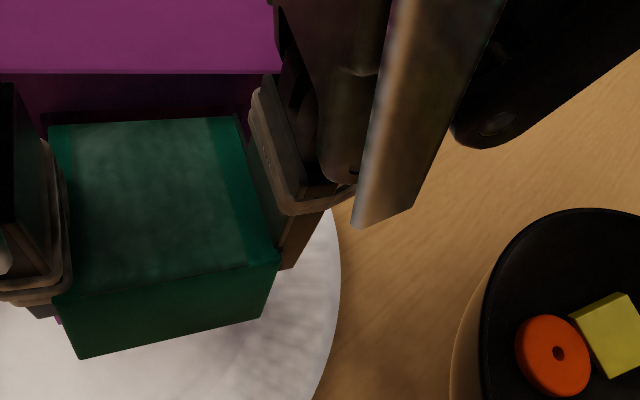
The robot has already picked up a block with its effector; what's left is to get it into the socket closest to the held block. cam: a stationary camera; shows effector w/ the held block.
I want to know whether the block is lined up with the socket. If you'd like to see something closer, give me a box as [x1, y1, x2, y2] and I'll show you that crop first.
[0, 10, 390, 400]
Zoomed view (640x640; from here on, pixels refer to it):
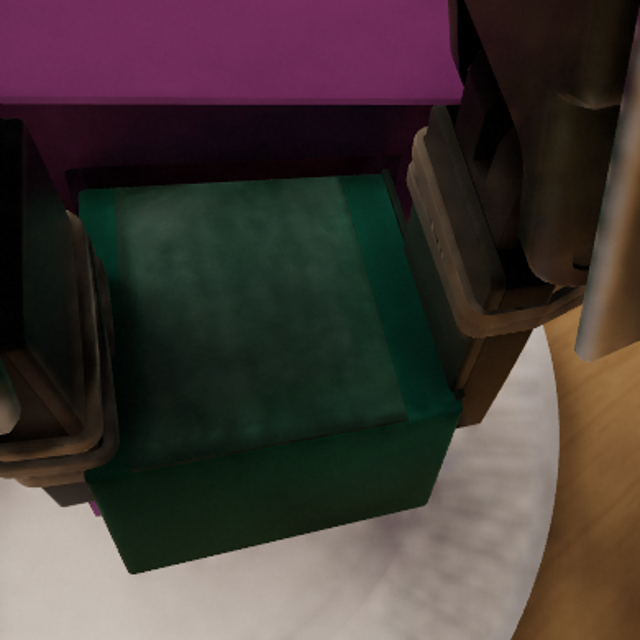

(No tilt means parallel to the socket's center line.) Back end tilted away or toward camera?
toward

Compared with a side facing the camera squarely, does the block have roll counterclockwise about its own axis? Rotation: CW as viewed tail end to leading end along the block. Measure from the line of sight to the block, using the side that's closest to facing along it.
No

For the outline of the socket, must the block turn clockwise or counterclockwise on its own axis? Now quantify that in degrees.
Clockwise, 1 degree

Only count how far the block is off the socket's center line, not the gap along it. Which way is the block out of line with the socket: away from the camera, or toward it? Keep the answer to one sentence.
It is out of line toward the camera.

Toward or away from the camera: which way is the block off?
Toward the camera

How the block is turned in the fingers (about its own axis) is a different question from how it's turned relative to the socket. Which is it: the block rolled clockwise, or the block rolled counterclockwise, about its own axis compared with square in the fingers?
Clockwise
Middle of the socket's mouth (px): (246, 235)
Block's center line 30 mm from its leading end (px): (281, 428)
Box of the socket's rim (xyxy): [59, 155, 401, 310]
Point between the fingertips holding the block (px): (275, 388)
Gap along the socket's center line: 0.0036 m
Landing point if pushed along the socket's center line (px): (244, 225)
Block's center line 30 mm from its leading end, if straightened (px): (281, 435)
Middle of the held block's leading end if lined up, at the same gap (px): (250, 254)
